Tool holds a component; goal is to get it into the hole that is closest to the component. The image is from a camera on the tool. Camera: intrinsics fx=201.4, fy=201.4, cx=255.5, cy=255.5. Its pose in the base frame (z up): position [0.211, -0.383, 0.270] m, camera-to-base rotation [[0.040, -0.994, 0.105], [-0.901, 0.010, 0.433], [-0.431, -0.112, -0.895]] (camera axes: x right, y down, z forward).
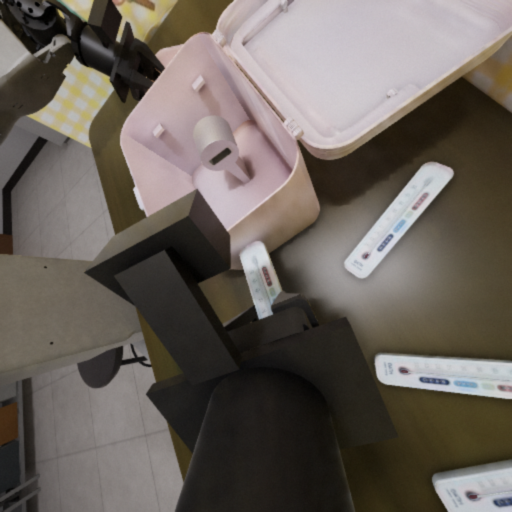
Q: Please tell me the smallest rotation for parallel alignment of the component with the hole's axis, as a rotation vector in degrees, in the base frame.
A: [4, -9, -4]
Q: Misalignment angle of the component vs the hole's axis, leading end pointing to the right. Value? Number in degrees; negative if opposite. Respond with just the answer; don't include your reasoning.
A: 0
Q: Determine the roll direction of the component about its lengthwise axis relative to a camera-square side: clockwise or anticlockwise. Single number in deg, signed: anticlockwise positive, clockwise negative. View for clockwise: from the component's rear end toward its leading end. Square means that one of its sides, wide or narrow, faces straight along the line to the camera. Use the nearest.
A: 13
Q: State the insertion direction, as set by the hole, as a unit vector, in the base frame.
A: [0.92, 0.39, 0.00]
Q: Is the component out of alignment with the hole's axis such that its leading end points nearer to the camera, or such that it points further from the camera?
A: Further
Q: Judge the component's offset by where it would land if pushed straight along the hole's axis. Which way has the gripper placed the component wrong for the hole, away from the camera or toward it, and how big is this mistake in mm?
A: Away from the camera, 2.8 mm.
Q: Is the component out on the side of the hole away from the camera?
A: Yes
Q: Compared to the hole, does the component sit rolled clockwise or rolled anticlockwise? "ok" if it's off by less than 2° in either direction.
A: Clockwise
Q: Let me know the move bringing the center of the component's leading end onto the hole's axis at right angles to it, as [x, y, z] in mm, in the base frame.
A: [0.4, -0.8, 2.6]
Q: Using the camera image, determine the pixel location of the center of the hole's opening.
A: [220, 156]
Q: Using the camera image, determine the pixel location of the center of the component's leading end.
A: [250, 245]
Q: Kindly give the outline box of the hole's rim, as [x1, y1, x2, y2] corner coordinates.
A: [208, 147, 232, 165]
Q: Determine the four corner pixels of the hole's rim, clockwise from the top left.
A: [208, 161], [227, 147], [232, 152], [213, 165]
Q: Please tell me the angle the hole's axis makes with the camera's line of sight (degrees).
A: 47
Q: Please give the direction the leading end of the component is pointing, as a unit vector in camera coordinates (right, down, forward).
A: [-0.29, -0.85, 0.43]
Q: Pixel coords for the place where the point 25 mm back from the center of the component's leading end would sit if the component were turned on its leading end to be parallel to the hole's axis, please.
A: [258, 266]
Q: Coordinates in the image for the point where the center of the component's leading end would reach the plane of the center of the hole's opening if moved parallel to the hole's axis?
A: [221, 158]
